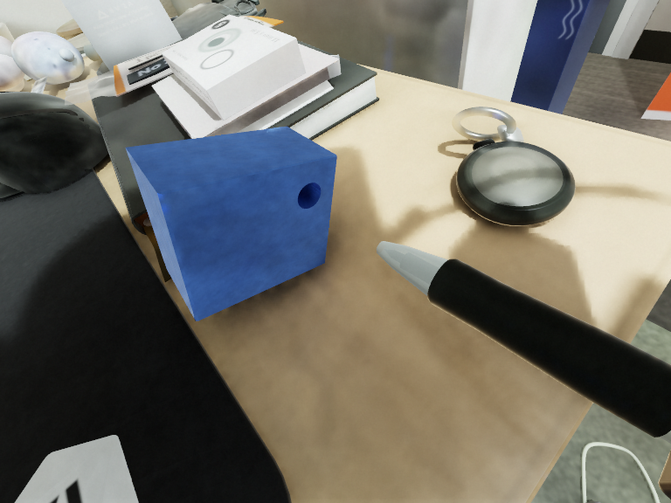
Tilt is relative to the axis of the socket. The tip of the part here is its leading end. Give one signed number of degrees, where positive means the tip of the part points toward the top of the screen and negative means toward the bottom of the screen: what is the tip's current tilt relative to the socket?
-7
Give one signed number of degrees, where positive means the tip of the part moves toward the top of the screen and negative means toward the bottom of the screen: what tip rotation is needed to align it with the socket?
7
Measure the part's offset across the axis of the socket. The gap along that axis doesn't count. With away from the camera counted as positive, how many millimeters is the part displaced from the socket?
1.5 mm
